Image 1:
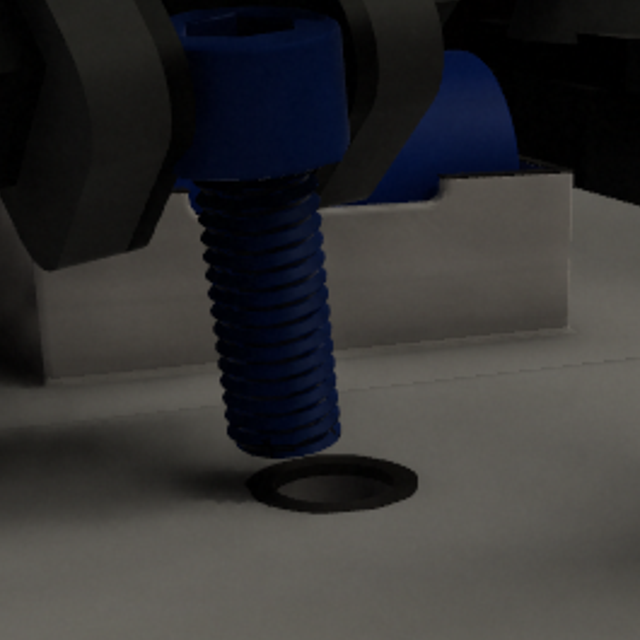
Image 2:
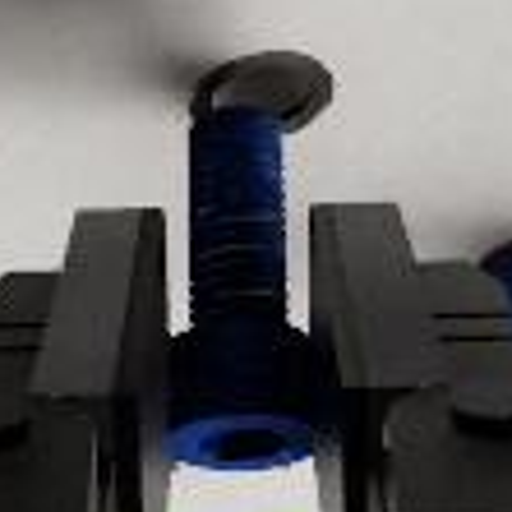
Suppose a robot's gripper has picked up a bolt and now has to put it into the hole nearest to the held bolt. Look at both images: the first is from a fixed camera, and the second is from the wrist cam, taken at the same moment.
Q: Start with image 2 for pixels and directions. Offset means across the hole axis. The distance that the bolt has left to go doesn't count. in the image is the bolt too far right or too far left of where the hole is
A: too far left

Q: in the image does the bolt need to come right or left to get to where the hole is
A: right

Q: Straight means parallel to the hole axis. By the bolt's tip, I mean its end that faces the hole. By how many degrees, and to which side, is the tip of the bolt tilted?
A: 8° to the right

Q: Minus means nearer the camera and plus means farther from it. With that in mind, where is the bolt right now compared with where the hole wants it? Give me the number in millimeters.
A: -1.9 mm

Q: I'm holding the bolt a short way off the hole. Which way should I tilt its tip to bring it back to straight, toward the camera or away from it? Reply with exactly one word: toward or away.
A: away
